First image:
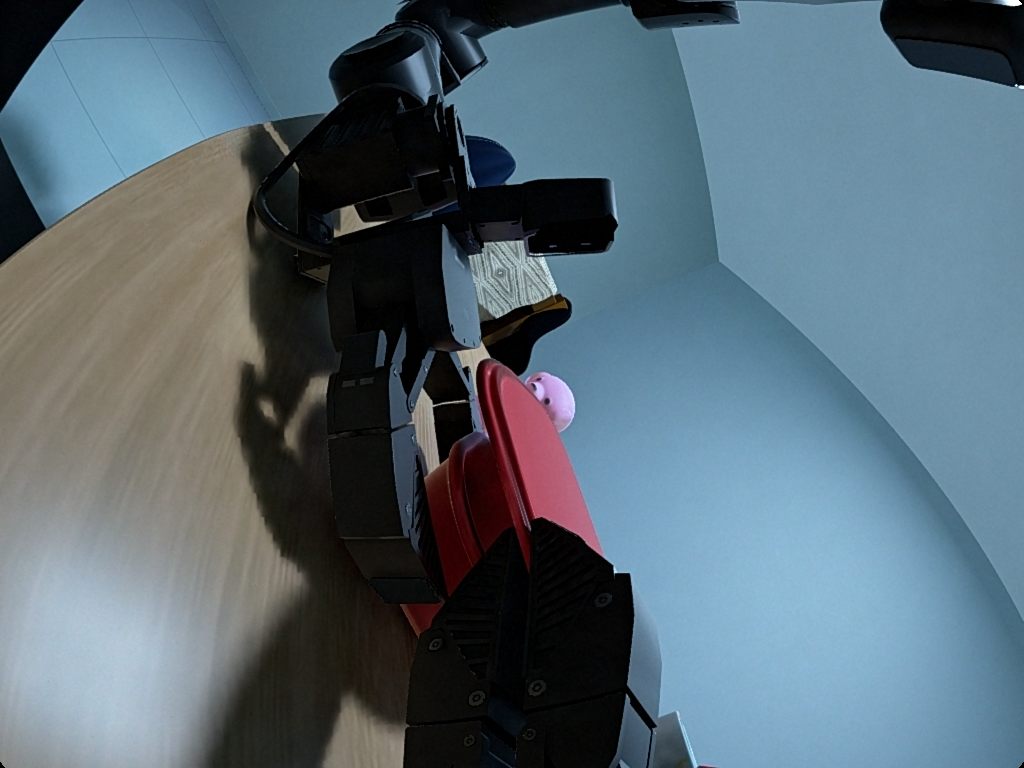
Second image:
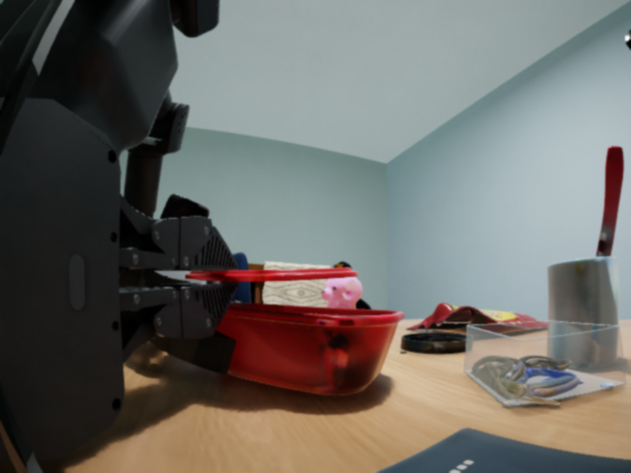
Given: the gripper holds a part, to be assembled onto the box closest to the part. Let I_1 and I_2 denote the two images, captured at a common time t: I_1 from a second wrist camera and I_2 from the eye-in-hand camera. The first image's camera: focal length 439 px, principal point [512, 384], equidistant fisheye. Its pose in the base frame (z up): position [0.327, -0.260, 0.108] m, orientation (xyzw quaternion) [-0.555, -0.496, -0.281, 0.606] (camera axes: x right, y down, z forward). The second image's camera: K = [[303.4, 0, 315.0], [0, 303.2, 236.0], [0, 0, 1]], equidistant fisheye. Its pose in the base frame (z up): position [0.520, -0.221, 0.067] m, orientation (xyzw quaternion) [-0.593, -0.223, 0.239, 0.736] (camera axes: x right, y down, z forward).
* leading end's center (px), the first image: [553, 512]
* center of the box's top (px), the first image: [534, 574]
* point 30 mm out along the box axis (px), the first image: [588, 555]
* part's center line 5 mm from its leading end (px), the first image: [563, 509]
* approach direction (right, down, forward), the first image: [-0.91, 0.39, 0.11]
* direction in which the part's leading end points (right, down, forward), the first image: [-0.88, 0.42, 0.22]
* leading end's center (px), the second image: [264, 278]
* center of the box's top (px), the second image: [301, 308]
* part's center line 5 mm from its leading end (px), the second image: [263, 272]
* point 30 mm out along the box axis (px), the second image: [303, 272]
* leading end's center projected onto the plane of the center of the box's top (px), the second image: [262, 306]
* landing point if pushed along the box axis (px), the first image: [508, 529]
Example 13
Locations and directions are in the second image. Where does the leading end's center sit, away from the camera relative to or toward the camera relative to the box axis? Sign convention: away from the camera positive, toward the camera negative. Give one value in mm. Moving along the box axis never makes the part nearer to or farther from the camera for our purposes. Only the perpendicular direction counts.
7
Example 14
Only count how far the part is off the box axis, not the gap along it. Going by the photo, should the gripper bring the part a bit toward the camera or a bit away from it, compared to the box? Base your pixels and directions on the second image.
A bit toward the camera, 7 mm.
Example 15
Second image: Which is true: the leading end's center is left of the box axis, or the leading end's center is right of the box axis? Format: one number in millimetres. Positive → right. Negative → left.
-32
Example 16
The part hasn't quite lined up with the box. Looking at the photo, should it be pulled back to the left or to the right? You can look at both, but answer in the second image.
It should be pulled back to the right.
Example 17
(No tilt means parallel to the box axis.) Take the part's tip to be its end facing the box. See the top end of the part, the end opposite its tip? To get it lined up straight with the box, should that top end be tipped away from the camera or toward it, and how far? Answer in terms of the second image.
Away from the camera, 4.7 degrees.
